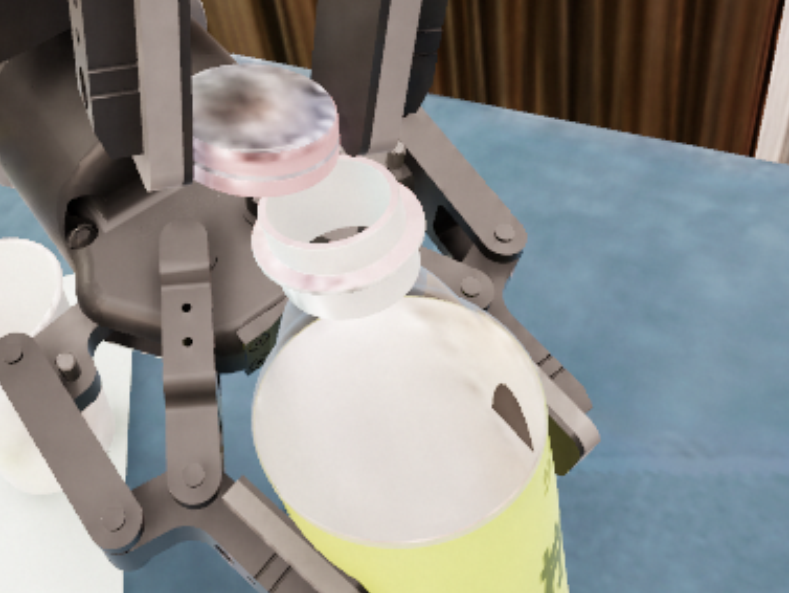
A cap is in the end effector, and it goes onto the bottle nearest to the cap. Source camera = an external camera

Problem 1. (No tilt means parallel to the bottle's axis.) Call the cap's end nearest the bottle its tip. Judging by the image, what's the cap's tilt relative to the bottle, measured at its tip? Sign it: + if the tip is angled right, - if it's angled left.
-16°
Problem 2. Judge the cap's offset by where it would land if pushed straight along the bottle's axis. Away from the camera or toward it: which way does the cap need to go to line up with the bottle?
toward
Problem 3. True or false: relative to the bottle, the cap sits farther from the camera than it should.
True
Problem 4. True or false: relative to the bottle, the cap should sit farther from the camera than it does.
False
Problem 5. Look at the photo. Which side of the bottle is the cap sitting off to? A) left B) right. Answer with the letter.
A
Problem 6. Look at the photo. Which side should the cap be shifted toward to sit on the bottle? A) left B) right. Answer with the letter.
B
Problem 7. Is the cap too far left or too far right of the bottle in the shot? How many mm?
Left, 9.8 mm
